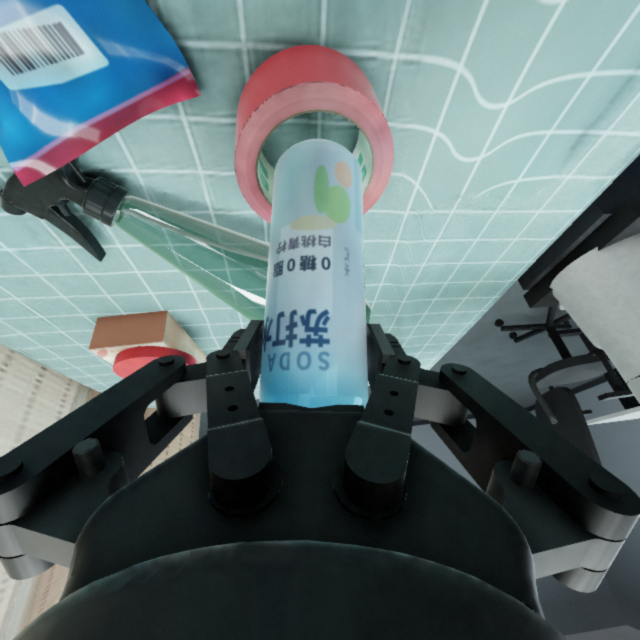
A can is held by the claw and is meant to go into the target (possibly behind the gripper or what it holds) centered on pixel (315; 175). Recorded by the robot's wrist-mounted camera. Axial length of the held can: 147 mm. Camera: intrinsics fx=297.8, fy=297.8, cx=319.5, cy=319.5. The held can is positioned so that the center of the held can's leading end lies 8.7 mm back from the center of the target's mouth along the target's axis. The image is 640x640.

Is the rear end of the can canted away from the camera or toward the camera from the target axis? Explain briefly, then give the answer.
If it were straight, the can would be seen about 33° from end-on
It's seen about 47° from end-on
Its rear end leans 47 - 33 = 14° away from the camera, so its leading end points toward the camera
Final answer: Away

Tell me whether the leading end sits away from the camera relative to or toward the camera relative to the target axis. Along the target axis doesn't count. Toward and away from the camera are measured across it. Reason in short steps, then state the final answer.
Leading end at [318, 168], target at [315, 175]
Gap along the axis ≈ 8.7 mm
Pushed straight in, it lands at [316, 159]
Its miss has a component of 15.0 px toward the camera
Scale that way ≈ 1.49 px/mm
Offset = 15.0 / 1.49 = 10.1 mm
Final answer: Toward

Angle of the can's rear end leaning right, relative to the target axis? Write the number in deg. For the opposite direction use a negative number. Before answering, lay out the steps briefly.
Leading end at [318, 168]
50 mm back along its center line: [316, 242]
If it were straight, that would be at [329, 226]
The difference has a component of 15.1 px left
At about 1.87 px/mm, that's 15.1 / 1.87 = 8.1 mm
Its rear end leans asin(8.1 / 50) = 9° that way, so its leading end points right
Final answer: -9

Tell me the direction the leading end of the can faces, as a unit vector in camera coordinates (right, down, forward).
[0.02, -0.96, 0.28]
